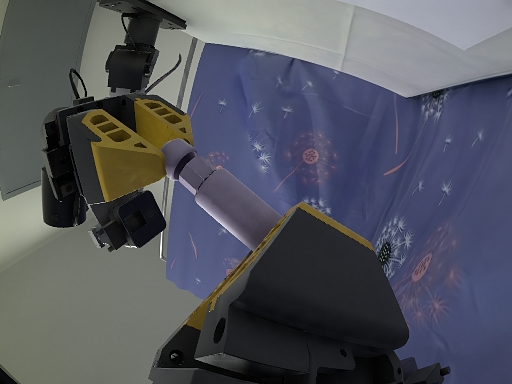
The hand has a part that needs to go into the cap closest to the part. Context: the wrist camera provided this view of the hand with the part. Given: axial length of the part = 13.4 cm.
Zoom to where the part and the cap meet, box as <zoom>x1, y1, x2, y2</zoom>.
<zoom>120, 90, 300, 270</zoom>
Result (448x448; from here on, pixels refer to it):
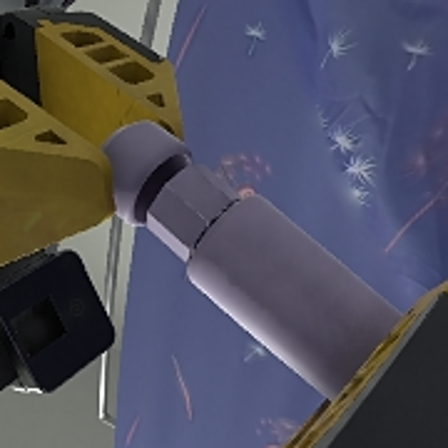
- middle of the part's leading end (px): x=175, y=195
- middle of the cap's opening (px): x=162, y=188
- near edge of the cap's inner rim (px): x=147, y=177
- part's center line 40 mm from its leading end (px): x=328, y=327
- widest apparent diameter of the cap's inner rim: 83 px
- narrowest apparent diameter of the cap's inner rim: 36 px
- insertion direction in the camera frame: [-0.80, -0.58, 0.14]
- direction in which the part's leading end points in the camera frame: [-0.77, -0.64, 0.06]
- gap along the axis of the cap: 8 mm
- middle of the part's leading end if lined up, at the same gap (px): x=189, y=208
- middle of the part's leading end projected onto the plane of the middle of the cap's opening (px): x=147, y=174
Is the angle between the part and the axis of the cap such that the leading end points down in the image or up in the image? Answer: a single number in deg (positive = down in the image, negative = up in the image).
-4
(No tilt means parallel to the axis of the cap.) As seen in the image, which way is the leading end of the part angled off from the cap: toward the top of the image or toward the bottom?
top
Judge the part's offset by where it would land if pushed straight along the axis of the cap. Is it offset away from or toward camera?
Toward
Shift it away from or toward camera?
Away
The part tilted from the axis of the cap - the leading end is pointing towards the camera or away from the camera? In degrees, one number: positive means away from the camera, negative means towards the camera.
-5
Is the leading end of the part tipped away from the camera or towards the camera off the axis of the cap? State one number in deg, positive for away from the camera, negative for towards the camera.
-5
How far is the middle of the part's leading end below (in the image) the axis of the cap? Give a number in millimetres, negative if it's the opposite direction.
0
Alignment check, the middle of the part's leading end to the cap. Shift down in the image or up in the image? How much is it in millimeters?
0 mm
